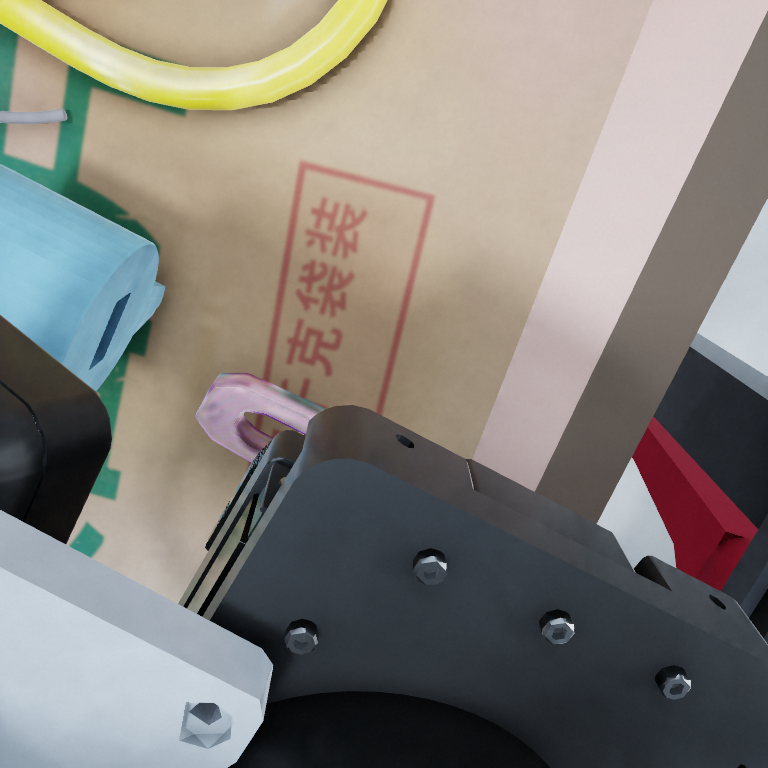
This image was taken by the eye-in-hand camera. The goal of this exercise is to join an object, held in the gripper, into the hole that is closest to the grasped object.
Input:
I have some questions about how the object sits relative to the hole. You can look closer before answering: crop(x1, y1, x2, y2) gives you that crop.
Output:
crop(10, 200, 340, 530)
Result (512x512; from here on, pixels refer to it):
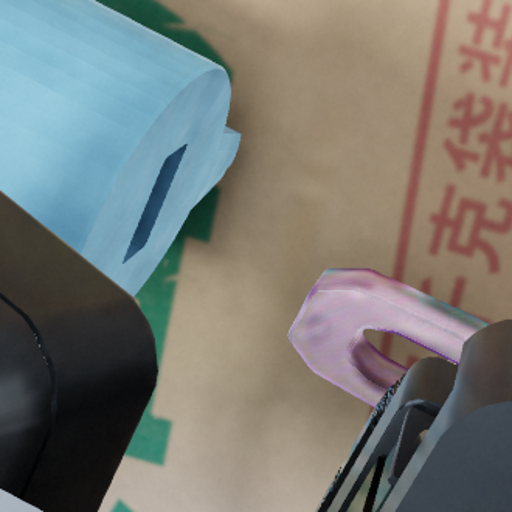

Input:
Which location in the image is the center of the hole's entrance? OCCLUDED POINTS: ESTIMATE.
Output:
(154, 203)

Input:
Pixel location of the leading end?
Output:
(305, 301)

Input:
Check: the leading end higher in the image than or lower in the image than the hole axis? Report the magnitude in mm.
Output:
3.3 mm lower

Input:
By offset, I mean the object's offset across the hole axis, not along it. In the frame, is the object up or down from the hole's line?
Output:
It's down from the line in the frame.

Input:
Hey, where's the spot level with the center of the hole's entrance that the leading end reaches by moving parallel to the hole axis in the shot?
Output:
(143, 221)

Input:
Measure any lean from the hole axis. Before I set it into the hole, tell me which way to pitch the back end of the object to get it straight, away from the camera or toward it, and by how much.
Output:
Toward the camera by 2°

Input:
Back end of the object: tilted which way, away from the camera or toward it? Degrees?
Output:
Away from the camera, 2°

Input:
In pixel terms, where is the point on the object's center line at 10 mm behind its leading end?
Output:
(361, 330)

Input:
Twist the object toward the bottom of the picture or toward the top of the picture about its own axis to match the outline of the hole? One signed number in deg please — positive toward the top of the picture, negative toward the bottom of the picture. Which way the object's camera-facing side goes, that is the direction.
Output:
1

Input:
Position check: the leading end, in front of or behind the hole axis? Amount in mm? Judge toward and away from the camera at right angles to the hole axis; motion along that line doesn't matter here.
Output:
0.6 mm in front

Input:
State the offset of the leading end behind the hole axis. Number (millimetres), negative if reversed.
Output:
-0.6

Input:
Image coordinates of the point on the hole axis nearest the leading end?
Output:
(315, 283)

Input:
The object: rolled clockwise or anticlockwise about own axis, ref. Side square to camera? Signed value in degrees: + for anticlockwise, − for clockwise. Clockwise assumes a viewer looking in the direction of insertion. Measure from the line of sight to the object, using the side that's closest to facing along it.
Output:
26

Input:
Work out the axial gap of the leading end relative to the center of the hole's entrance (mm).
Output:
28.0

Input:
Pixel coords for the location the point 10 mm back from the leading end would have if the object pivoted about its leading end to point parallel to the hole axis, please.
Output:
(362, 329)
